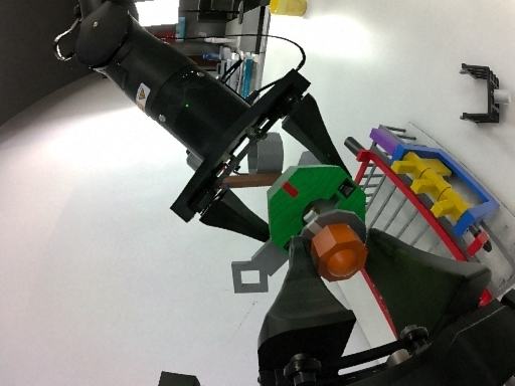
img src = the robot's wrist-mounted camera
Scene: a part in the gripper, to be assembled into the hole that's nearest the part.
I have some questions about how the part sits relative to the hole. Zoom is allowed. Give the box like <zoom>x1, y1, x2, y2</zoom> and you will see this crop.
<zoom>250, 170, 380, 300</zoom>
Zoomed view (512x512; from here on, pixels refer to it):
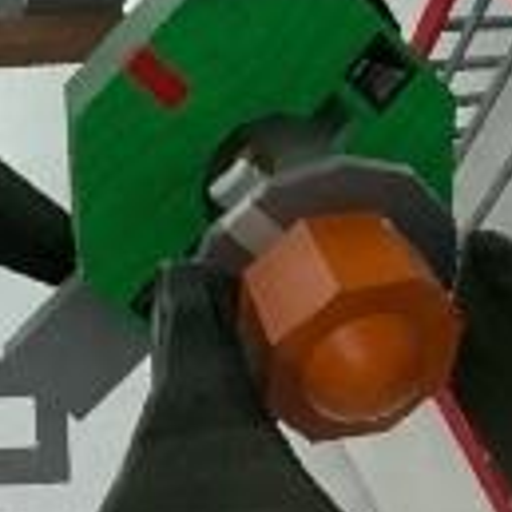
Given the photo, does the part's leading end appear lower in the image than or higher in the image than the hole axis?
Lower
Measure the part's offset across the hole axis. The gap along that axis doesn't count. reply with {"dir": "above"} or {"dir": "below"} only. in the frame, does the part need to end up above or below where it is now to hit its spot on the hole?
{"dir": "above"}
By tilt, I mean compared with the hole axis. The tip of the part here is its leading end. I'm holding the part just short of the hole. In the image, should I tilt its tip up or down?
Down
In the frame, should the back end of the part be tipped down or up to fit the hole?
up
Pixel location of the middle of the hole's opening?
[276, 189]
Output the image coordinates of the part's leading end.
[297, 233]
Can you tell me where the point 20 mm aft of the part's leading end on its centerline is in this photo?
[337, 311]
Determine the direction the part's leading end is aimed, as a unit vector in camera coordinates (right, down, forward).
[-0.03, -0.40, 0.92]
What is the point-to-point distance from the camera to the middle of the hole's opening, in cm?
15.2 cm
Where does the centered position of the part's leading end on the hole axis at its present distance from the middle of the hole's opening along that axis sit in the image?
[298, 208]
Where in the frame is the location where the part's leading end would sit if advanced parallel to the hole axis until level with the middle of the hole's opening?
[276, 211]
